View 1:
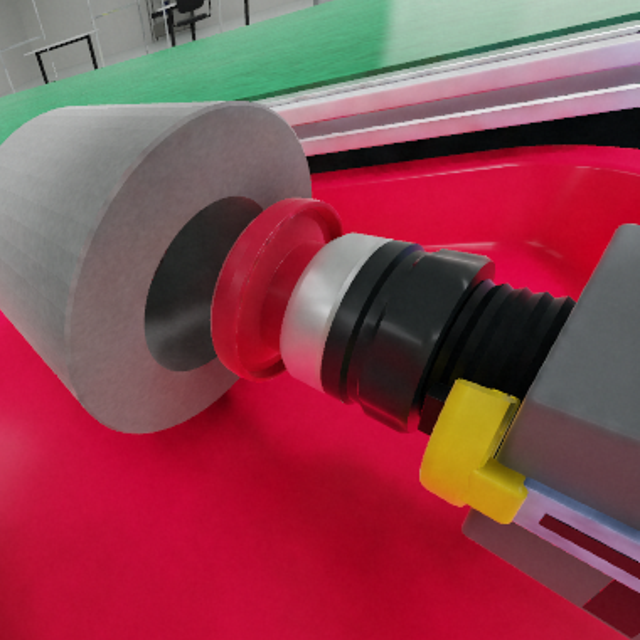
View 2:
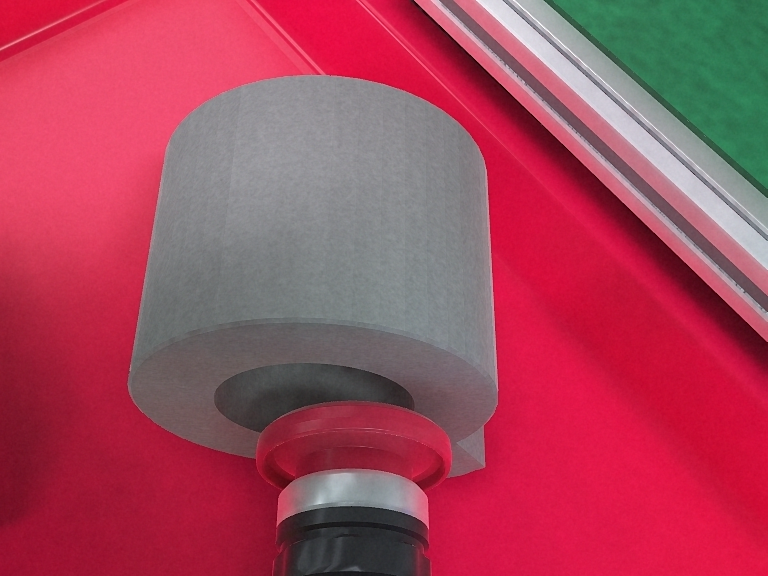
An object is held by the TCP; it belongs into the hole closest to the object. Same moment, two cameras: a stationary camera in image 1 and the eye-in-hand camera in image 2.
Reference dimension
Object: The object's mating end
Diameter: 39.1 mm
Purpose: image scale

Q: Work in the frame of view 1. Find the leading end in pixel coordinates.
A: [259, 285]
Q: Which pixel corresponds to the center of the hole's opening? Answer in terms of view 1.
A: [215, 289]
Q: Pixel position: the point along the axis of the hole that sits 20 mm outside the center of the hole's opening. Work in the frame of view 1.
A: [305, 331]
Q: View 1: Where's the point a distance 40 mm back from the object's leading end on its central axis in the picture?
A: [529, 377]
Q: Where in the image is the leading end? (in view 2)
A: [354, 432]
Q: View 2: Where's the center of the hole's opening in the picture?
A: [314, 405]
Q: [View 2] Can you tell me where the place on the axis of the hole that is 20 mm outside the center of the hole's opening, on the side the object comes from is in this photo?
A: [309, 501]
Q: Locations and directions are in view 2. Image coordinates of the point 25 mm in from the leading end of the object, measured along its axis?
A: [352, 554]
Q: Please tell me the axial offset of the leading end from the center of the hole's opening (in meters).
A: 0.005 m
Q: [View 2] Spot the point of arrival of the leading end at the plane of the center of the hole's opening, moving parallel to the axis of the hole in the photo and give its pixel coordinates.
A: [355, 409]
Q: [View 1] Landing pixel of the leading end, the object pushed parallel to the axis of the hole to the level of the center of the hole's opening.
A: [240, 277]
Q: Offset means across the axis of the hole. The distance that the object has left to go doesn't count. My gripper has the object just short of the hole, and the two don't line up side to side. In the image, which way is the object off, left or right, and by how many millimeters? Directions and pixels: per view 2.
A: Right, 8 mm
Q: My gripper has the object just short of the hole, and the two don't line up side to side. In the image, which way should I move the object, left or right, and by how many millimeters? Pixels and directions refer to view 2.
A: Left, 8 mm
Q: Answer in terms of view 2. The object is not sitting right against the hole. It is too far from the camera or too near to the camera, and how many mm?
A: Too far from the camera, by 2 mm.
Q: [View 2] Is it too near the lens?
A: No
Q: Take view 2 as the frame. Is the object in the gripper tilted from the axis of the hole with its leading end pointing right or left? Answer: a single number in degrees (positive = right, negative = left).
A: -0.6
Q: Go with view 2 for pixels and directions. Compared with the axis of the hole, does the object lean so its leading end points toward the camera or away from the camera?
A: away
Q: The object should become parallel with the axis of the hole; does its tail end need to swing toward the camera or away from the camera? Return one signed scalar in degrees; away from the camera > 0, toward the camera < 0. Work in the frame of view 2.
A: 3.5
